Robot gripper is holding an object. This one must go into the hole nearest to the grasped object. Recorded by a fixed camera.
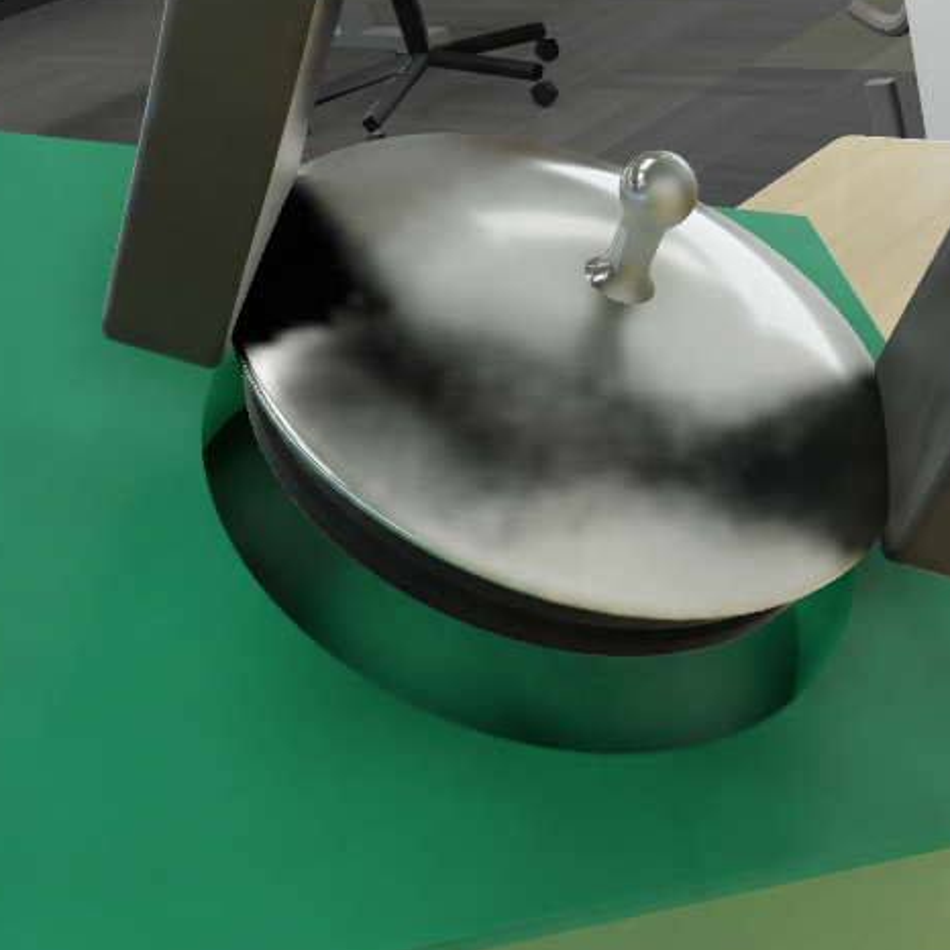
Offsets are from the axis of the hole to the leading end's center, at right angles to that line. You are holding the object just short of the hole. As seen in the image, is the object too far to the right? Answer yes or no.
No
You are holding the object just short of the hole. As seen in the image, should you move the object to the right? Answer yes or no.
Yes
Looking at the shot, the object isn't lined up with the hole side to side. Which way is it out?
Left
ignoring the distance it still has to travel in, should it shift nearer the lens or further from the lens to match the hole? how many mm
further from the lens, 3.4 mm
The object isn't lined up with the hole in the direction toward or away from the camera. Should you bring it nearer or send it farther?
Farther
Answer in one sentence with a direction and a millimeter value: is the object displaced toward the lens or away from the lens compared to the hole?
It is displaced 3.4 mm toward the lens.
